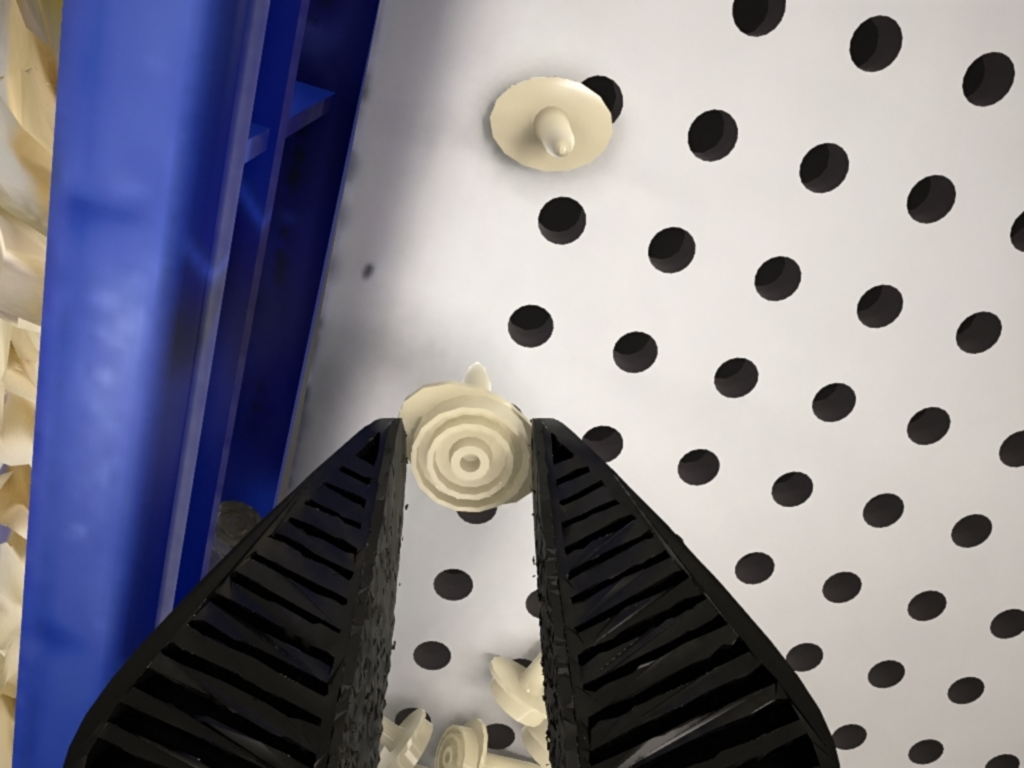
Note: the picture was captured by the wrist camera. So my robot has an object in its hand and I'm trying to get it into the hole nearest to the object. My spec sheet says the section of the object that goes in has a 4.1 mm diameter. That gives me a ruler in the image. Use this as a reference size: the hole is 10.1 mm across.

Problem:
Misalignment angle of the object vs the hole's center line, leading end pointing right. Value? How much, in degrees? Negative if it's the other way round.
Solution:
0
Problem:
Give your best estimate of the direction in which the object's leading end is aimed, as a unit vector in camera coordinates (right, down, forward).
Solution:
[-0.01, -0.40, 0.92]
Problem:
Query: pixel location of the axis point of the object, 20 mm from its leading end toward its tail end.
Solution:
[474, 407]
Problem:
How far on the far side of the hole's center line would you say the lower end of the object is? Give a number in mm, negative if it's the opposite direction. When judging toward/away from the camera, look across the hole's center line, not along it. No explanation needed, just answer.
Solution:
-5
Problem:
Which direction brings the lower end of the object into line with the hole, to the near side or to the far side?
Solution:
Far side
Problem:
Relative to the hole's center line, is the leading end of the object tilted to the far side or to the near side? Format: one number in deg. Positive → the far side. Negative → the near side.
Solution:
1
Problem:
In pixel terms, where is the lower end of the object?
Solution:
[477, 361]
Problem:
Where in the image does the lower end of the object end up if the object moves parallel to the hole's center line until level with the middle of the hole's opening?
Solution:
[480, 304]
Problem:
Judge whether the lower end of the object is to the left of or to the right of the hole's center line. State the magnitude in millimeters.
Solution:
11 mm left
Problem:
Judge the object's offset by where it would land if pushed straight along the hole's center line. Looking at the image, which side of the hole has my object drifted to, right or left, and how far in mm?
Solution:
Left, 11 mm
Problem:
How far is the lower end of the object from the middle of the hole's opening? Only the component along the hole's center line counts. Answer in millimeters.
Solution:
32 mm
